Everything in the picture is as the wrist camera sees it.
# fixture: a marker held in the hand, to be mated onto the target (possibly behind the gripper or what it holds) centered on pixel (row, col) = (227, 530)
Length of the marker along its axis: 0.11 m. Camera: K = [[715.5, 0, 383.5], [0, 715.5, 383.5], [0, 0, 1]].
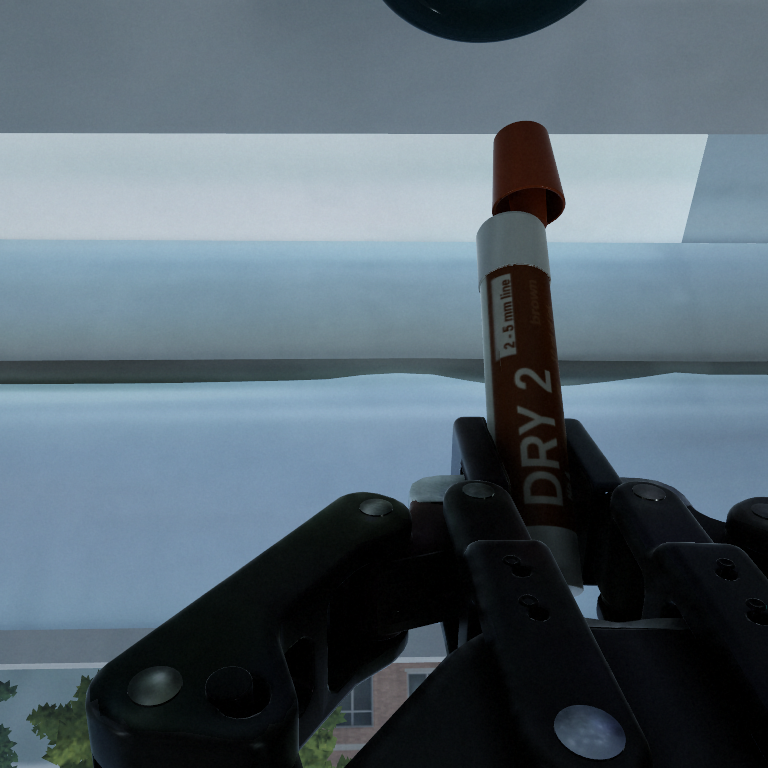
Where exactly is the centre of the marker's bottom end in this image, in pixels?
[510, 233]

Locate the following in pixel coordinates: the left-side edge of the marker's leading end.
[475, 238]

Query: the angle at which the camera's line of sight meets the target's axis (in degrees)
56°

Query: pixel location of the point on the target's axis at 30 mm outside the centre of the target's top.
[543, 331]

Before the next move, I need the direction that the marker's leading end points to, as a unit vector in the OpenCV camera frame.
[0.02, -0.88, 0.48]

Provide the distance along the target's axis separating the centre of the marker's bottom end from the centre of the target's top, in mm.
1.0 mm

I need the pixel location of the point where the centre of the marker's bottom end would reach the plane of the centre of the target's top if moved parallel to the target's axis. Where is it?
[509, 230]

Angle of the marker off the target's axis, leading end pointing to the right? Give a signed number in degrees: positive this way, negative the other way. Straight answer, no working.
1

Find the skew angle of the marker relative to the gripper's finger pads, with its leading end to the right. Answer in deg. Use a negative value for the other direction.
1

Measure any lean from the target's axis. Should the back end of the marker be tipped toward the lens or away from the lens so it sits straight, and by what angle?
Away from the lens, 6°
